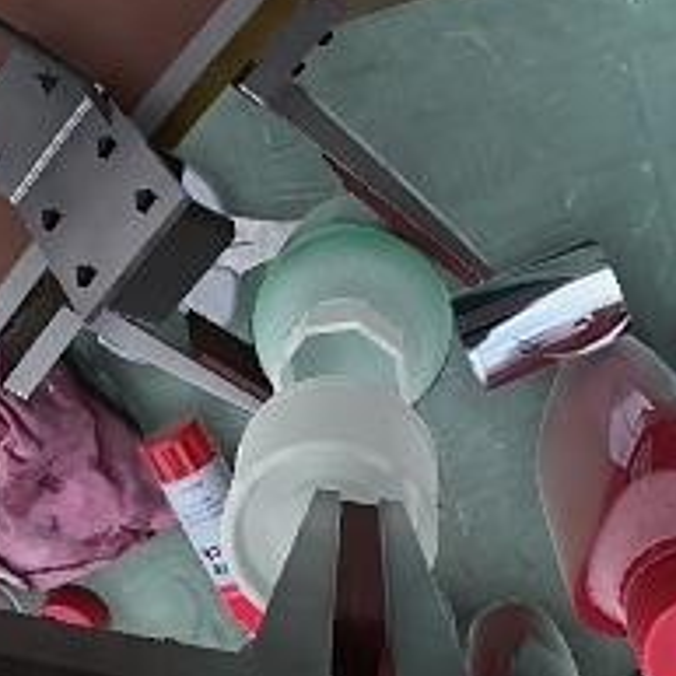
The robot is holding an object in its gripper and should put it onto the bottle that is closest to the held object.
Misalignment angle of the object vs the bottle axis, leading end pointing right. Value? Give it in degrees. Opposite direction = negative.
-0.9
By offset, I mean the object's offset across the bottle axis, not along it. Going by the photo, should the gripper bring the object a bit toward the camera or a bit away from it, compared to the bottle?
A bit toward the camera, 4 mm.
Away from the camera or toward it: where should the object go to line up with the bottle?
Toward it
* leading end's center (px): (337, 467)
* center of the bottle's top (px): (339, 387)
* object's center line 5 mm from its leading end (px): (336, 479)
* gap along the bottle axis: 2.8 cm
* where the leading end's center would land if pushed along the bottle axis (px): (347, 409)
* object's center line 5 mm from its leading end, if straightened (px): (335, 479)
